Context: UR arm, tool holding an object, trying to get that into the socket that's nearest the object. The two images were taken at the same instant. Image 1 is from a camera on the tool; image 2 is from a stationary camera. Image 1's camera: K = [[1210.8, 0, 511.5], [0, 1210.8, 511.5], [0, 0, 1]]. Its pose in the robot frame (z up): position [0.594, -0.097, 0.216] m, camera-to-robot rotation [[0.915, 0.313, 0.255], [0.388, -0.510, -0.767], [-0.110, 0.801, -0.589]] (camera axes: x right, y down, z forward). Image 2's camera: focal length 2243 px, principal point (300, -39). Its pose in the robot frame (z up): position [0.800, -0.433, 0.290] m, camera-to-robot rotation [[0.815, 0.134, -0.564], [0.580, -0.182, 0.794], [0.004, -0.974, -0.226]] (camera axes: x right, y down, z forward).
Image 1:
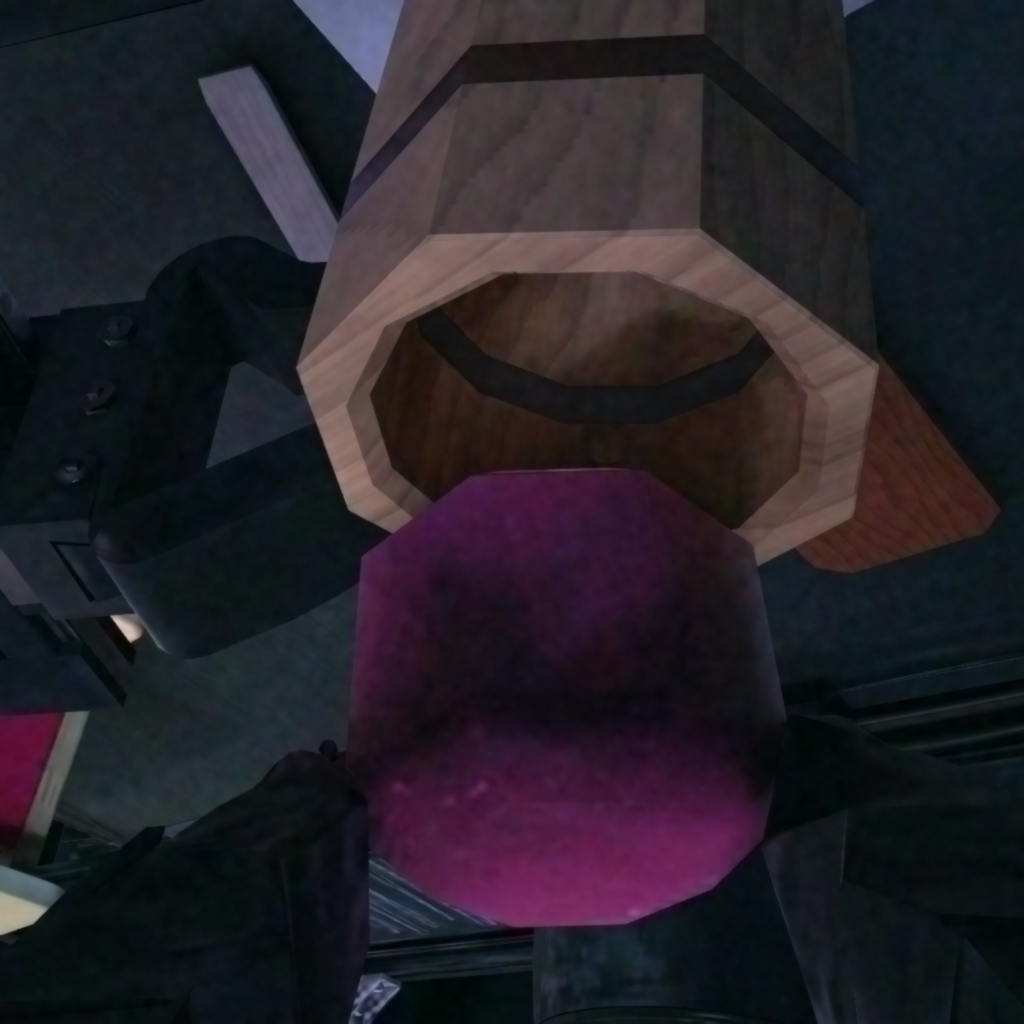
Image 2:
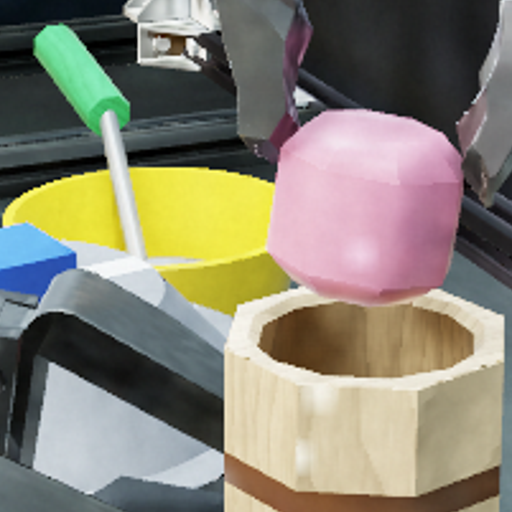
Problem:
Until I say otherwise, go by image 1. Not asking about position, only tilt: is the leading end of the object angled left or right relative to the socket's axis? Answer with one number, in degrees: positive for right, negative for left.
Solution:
-7
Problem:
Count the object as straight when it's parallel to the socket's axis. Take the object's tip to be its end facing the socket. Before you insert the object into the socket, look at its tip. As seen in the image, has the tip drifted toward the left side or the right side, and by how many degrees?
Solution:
The left side, 7 degrees
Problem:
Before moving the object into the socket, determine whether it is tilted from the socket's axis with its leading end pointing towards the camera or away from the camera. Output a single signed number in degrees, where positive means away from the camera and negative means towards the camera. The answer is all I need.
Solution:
5
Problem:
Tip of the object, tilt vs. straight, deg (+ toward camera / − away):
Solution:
-5°
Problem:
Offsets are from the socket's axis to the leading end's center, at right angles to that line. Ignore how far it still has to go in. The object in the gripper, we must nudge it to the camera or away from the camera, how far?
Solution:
To the camera, 2.5 mm.
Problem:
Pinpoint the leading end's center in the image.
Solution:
(554, 550)
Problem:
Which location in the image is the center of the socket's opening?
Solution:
(585, 444)
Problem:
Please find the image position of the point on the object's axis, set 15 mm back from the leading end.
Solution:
(563, 726)
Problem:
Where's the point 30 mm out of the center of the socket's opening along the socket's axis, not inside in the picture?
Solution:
(550, 812)
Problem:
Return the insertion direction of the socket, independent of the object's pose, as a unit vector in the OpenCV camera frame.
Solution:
[0.11, -0.80, 0.59]
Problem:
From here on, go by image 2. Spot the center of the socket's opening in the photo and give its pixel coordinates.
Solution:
(367, 331)
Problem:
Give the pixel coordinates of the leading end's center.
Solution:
(354, 284)
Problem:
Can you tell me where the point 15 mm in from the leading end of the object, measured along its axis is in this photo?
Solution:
(369, 190)
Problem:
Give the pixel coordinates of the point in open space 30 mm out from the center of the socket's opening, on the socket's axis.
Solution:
(369, 146)
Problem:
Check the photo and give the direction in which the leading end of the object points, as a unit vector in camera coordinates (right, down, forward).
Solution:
[-0.15, 0.97, 0.18]
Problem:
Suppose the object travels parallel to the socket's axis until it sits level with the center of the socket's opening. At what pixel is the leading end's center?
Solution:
(354, 336)
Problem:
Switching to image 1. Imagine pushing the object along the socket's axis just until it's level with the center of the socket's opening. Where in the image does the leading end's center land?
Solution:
(563, 462)
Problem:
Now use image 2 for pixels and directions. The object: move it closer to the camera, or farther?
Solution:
Farther
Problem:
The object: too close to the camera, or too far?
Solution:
Too close
